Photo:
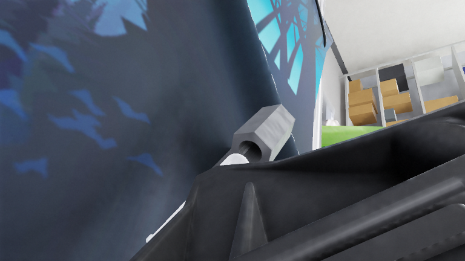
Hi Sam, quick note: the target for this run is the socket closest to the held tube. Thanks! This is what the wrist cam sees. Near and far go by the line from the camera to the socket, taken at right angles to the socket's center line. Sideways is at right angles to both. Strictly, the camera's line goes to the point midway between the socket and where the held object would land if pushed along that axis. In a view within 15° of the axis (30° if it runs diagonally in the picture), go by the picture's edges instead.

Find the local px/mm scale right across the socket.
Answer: 2.0

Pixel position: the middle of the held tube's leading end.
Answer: (243, 159)

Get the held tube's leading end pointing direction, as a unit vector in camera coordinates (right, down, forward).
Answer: [0.59, -0.57, 0.58]

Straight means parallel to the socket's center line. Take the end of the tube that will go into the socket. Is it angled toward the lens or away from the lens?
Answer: Toward the lens

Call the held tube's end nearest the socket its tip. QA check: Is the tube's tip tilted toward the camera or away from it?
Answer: The tip is tilted 15.0° toward the camera.

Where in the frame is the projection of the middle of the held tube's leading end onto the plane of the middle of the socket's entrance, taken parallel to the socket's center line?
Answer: (250, 150)

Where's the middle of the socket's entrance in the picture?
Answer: (250, 151)

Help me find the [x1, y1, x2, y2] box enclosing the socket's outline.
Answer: [238, 140, 261, 162]

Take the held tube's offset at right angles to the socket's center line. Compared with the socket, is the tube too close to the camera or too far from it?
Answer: Too close

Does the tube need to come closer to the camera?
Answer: No.
